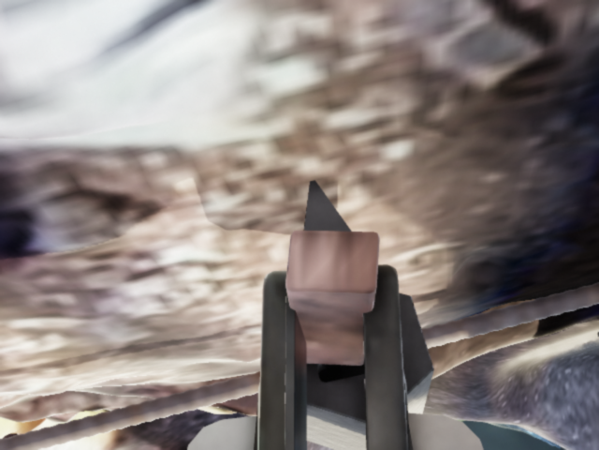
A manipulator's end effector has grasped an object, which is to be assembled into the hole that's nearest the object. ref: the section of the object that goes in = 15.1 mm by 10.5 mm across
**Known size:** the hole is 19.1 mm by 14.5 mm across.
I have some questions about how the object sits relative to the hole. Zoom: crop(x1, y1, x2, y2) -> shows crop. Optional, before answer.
crop(190, 150, 460, 420)
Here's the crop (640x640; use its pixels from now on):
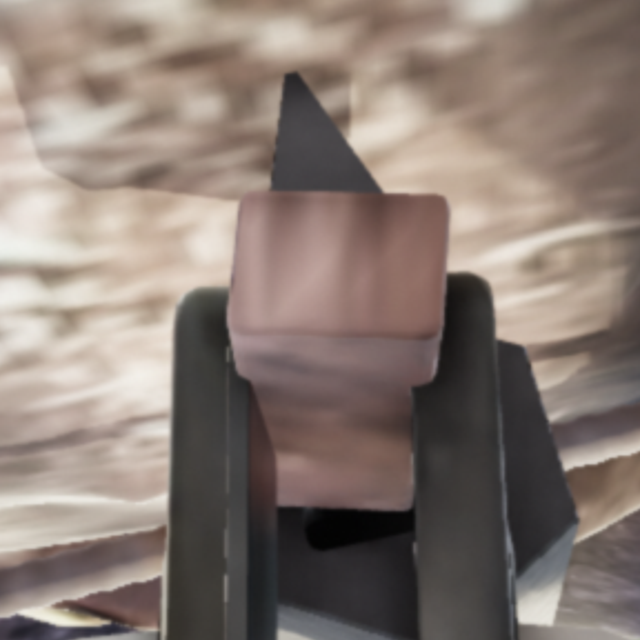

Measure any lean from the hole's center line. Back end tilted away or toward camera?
toward

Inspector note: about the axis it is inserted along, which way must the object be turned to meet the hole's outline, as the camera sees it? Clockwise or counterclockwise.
counterclockwise

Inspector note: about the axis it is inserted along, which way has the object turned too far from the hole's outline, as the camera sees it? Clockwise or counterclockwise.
clockwise

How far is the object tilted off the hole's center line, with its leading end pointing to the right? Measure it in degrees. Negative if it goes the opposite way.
-1

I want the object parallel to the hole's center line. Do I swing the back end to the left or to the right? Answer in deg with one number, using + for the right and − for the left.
-1

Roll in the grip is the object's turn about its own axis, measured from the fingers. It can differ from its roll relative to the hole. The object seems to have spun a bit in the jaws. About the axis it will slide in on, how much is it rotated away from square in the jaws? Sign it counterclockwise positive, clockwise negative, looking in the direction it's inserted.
-4°

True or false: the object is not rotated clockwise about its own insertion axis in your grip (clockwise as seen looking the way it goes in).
False

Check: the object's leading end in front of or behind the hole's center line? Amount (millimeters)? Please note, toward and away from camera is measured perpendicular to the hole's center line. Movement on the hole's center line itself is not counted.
in front, 0.4 mm
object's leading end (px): (339, 459)
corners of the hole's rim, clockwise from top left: (280, 415), (465, 376), (504, 511), (310, 553)
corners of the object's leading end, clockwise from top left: (268, 405), (416, 412), (413, 515), (261, 507)
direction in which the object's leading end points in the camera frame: [0.06, 0.41, 0.91]
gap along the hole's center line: 2.6 mm
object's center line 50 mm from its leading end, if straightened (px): (315, 191)
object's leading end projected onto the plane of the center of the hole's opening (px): (340, 469)
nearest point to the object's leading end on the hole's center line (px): (389, 452)
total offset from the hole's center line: 4.9 mm
